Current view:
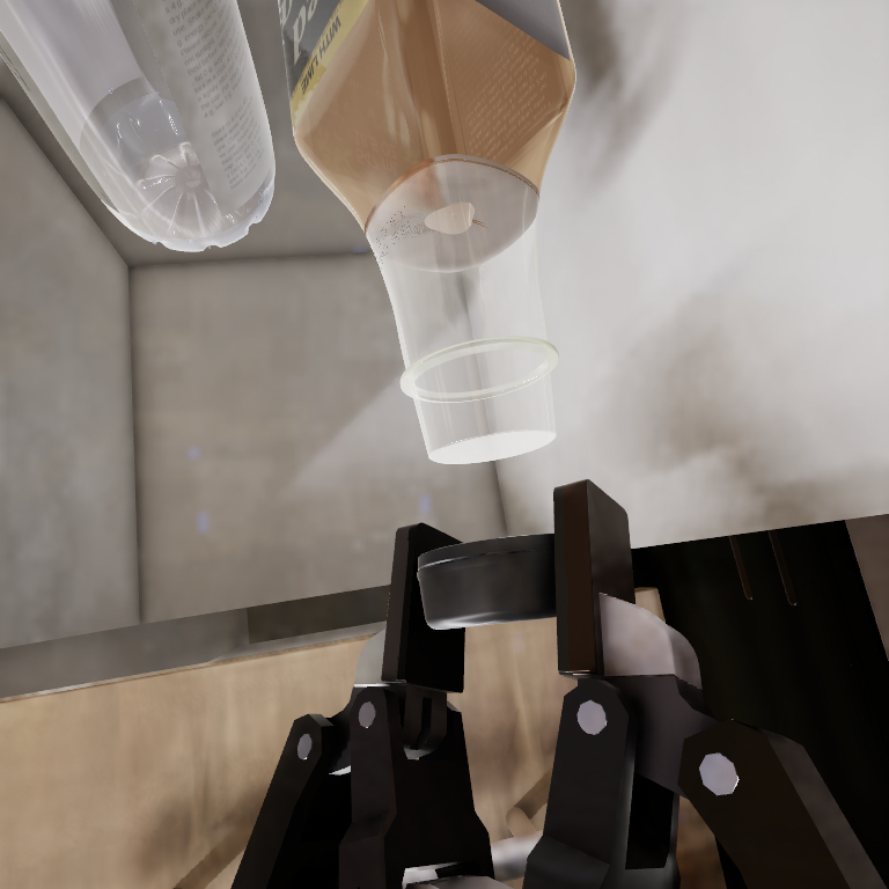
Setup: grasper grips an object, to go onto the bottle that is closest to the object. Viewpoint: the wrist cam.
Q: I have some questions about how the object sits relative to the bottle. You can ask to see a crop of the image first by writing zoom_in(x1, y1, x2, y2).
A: zoom_in(340, 350, 650, 660)
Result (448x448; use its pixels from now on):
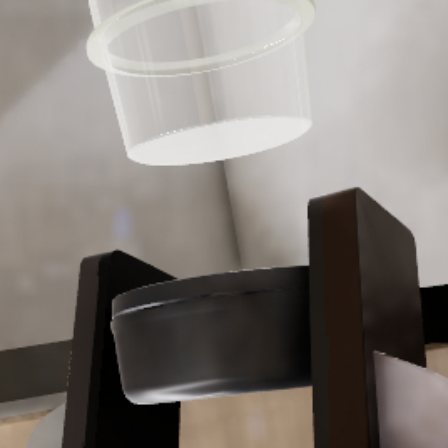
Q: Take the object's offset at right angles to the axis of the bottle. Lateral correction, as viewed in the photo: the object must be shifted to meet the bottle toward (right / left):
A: Right
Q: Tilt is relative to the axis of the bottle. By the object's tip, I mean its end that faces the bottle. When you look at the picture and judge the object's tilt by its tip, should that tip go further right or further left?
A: The tip should go further left.
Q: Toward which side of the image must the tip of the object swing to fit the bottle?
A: Left
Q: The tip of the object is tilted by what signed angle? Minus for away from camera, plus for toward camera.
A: -5°
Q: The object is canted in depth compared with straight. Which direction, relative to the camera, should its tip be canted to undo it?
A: Toward the camera
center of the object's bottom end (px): [233, 287]
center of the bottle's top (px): [219, 144]
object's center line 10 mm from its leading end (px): [242, 351]
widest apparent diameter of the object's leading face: 249 px
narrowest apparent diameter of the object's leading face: 29 px
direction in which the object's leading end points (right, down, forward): [-0.10, -0.95, 0.30]
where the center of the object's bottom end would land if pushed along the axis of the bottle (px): [209, 148]
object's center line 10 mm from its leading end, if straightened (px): [244, 350]
